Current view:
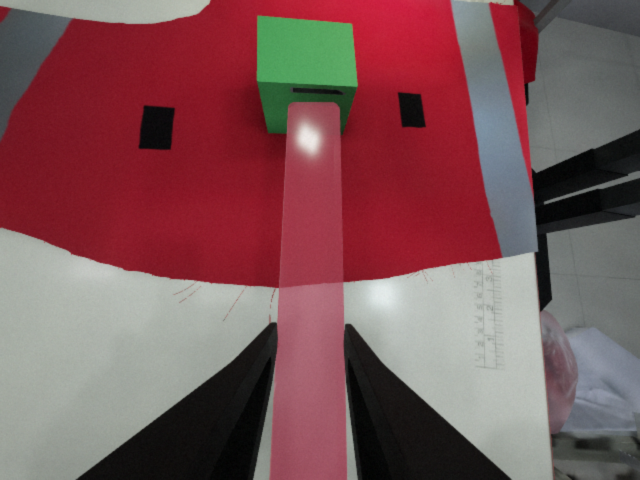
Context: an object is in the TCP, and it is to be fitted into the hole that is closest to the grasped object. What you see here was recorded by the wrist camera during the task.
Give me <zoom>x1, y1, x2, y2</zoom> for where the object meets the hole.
<zoom>180, 70, 440, 330</zoom>
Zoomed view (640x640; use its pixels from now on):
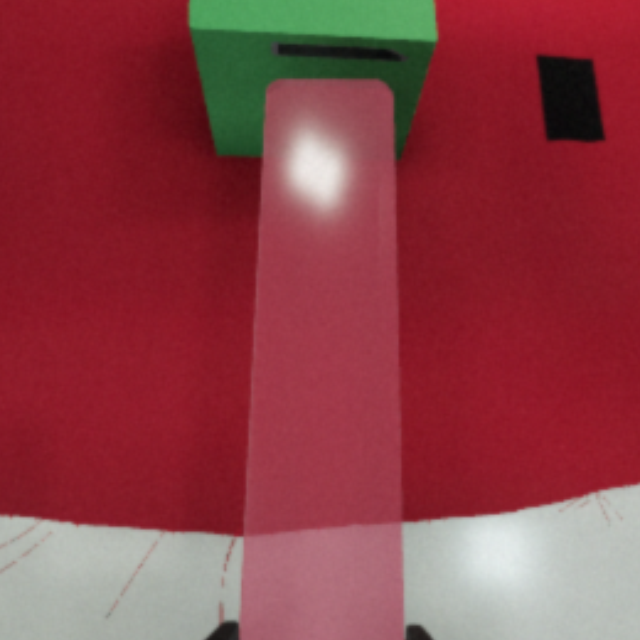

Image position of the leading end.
(330, 83)

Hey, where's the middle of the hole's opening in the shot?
(340, 52)

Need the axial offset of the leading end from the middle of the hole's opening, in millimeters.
14

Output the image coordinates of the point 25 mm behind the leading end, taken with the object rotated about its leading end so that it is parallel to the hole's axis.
(334, 164)

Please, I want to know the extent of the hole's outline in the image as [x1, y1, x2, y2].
[278, 43, 398, 60]

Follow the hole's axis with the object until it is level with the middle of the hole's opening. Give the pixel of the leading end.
(328, 39)

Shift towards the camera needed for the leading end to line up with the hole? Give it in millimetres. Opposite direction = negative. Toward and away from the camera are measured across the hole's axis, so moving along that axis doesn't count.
-4

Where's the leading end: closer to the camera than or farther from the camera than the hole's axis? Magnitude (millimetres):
4 mm closer

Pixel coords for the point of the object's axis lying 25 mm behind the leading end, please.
(329, 161)

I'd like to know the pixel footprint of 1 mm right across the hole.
3.5

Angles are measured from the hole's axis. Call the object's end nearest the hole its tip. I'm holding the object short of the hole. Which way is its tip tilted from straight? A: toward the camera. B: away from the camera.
B

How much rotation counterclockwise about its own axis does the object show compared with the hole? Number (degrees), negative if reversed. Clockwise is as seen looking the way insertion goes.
+5.5

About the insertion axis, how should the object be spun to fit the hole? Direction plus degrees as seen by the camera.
CW 5.5°

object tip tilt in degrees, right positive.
2.8

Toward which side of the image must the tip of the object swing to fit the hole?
Left

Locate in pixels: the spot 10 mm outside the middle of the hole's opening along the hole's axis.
(342, 82)

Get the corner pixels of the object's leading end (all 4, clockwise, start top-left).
(271, 78), (387, 79), (386, 87), (272, 86)
